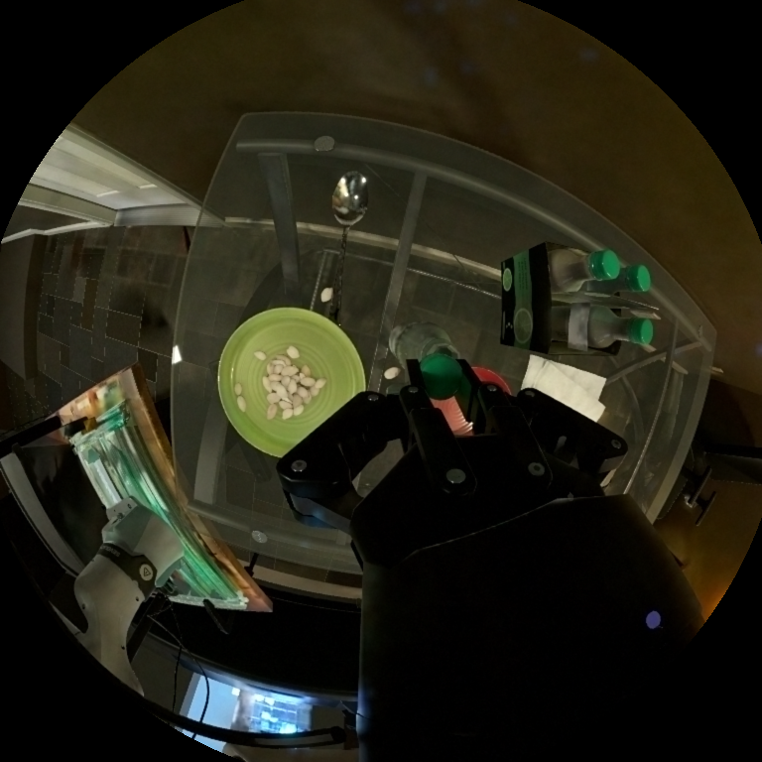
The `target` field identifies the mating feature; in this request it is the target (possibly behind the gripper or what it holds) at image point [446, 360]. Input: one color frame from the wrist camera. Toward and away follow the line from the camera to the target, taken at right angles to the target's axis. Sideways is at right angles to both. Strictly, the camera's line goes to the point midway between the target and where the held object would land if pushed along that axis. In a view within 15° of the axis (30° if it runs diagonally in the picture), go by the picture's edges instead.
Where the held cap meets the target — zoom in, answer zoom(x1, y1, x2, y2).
zoom(390, 320, 490, 420)
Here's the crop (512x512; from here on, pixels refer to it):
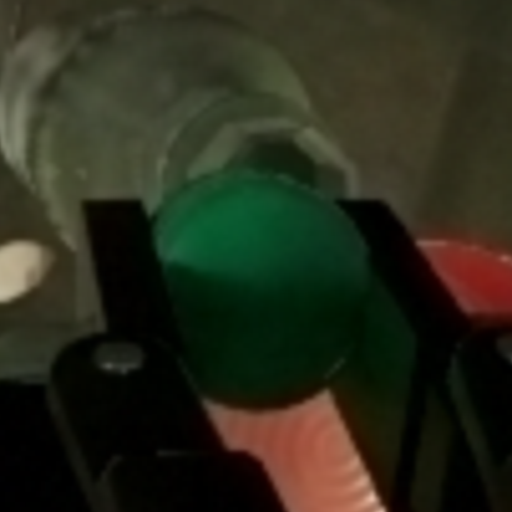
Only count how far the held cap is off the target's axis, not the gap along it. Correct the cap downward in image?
No
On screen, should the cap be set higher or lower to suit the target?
higher
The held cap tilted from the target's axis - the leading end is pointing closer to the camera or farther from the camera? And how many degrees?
4.1° farther
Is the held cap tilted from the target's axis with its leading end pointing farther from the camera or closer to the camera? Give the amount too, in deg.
4.1° farther
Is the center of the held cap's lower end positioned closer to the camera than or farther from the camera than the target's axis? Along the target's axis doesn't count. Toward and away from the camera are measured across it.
closer
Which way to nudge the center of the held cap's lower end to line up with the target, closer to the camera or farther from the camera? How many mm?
4.0 mm farther
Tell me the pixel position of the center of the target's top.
[286, 205]
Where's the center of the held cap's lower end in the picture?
[237, 275]
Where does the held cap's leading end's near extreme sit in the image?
[146, 218]
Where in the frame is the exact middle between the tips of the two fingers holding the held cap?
[230, 271]
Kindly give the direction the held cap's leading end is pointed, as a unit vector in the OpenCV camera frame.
[0.01, -0.18, 0.98]
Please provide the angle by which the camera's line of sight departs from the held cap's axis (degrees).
13.9
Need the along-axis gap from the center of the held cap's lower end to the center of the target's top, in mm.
10.0
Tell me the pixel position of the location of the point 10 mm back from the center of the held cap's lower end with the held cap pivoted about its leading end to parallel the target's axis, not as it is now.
[259, 292]
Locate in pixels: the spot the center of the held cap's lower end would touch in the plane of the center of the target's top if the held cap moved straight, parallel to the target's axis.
[218, 260]
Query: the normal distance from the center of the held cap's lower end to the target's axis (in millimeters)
11.0
